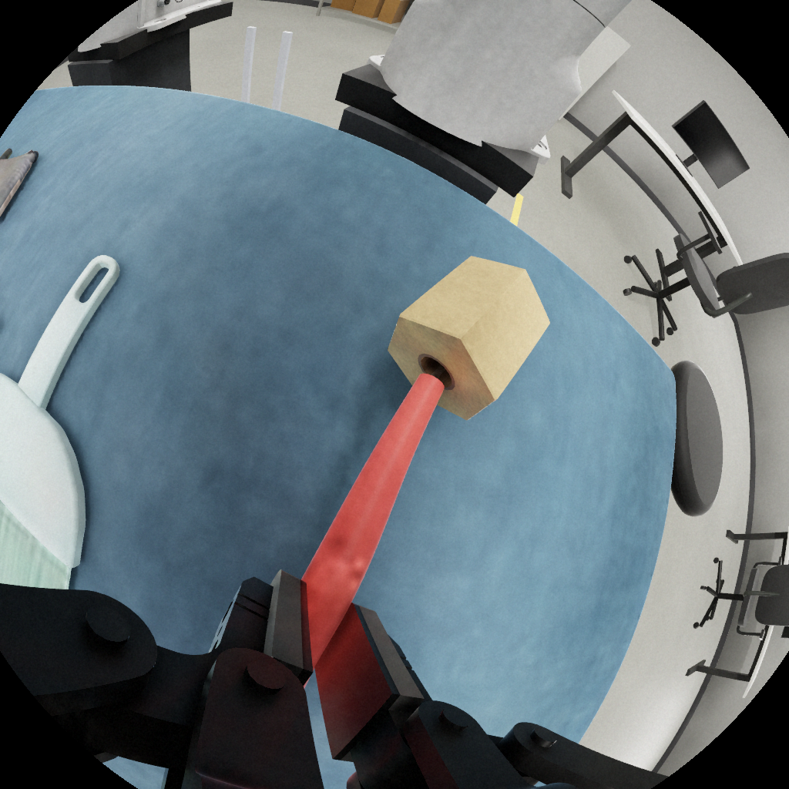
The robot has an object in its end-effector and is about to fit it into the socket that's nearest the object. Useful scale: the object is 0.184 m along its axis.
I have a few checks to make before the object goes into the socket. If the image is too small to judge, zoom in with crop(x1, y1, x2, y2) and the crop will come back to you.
crop(300, 360, 490, 550)
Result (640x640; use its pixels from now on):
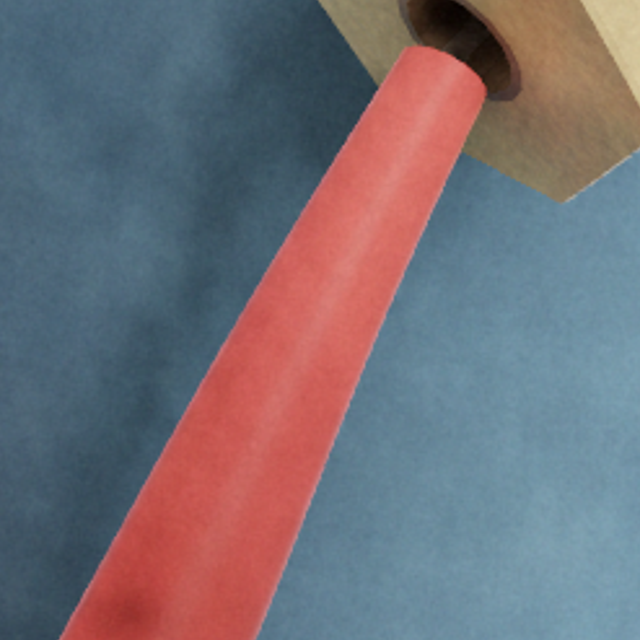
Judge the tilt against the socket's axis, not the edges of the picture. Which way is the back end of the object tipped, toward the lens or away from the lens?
Away from the lens
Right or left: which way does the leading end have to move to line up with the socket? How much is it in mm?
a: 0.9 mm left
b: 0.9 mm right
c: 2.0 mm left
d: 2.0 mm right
a
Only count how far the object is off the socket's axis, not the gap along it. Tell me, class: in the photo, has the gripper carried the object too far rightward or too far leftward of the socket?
It has carried it too far rightward.
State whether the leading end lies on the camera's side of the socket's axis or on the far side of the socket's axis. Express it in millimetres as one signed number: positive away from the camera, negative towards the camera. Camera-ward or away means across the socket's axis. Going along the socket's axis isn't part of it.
0.2
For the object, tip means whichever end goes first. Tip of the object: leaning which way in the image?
Left
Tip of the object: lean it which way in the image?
Right
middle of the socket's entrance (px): (458, 42)
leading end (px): (443, 74)
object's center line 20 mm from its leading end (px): (333, 283)
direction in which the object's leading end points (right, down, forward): [0.46, -0.82, 0.34]
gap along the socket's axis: 3.2 mm
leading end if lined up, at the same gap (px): (436, 66)
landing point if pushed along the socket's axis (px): (465, 49)
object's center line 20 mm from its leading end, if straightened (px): (284, 244)
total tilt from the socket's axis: 14 deg
